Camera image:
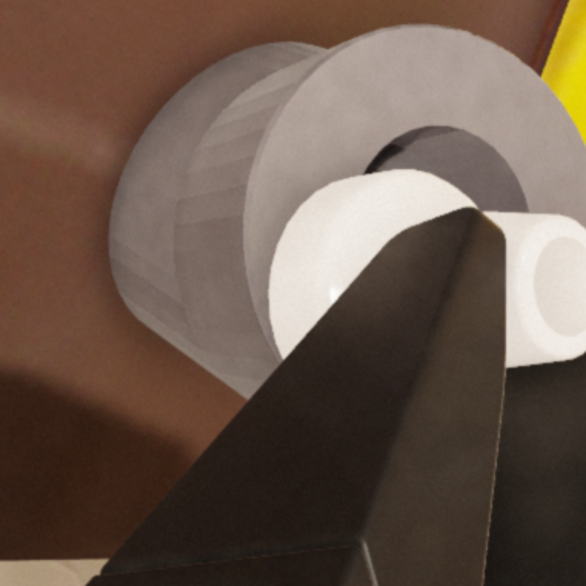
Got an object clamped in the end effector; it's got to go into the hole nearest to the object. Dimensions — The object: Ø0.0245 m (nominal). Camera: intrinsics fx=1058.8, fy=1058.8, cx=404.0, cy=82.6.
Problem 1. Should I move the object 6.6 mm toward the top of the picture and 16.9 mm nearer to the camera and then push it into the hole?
Not yet. That move goes the wrong way. Tilt the object's rear end 10 degrees nearer to the camera, pivoting on its leading end. Shift the object 6.6 mm toward the top of the picture and 16.9 mm further from the camera. Then guide it straight in.
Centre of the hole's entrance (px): [445, 231]
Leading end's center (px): [364, 294]
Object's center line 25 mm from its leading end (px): [539, 287]
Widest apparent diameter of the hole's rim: 216 px
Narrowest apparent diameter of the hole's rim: 180 px
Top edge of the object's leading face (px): [358, 177]
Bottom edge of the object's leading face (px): [370, 416]
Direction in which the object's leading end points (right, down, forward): [-0.64, 0.17, 0.75]

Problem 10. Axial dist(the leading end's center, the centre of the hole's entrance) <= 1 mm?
No
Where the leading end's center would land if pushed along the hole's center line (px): [322, 293]
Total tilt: 10 degrees
